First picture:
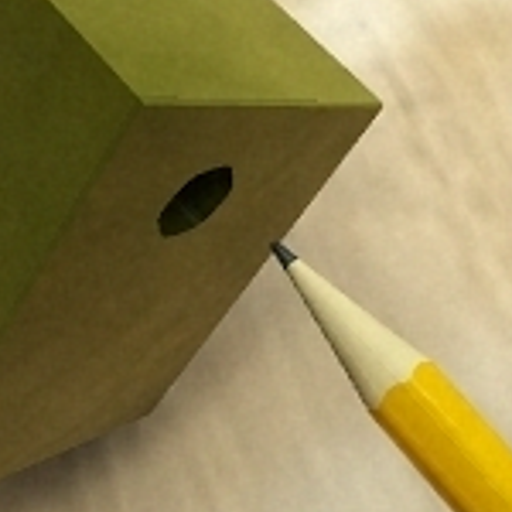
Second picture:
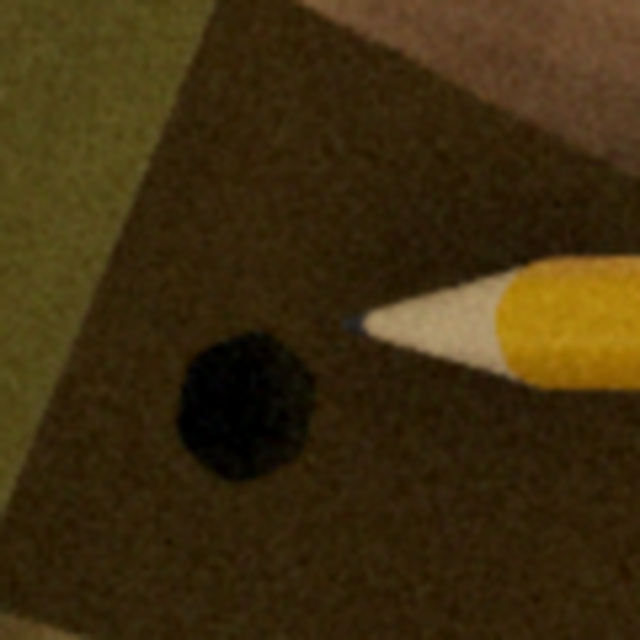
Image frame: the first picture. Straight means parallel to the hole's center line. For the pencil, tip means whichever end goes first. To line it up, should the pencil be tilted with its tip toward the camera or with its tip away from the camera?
Tilt it 3.5° with its tip away from the camera.
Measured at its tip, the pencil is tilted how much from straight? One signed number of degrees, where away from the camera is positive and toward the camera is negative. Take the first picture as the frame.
-3.5°
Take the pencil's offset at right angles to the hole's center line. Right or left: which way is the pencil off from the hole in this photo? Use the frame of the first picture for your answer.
It's off to the right.
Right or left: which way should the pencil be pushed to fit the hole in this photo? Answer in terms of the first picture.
It should be pushed to the left.
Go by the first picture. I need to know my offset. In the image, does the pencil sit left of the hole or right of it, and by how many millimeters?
Right of it, 2.8 mm
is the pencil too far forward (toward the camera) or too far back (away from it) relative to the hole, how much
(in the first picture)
too far back, 4.9 mm
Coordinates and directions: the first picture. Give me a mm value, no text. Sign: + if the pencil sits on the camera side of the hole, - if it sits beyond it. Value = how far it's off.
-4.9
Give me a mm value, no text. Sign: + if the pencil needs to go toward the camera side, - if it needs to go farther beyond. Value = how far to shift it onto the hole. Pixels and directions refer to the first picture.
4.9
